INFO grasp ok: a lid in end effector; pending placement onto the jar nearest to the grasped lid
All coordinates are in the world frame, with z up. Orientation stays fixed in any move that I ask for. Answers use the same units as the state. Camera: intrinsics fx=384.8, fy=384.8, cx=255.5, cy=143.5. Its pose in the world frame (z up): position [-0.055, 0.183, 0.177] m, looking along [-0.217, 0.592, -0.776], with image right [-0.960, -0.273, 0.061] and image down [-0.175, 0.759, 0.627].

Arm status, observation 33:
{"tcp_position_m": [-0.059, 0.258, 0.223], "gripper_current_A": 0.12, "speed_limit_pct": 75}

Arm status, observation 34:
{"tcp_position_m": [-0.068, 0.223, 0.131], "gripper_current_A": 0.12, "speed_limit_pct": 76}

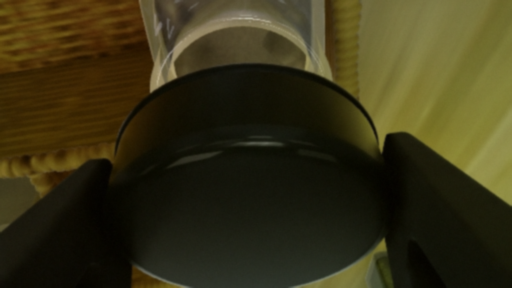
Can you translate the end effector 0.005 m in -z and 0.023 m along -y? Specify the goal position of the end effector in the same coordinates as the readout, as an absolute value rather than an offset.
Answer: [-0.068, 0.200, 0.126]
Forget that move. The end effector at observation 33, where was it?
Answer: [-0.059, 0.258, 0.223]
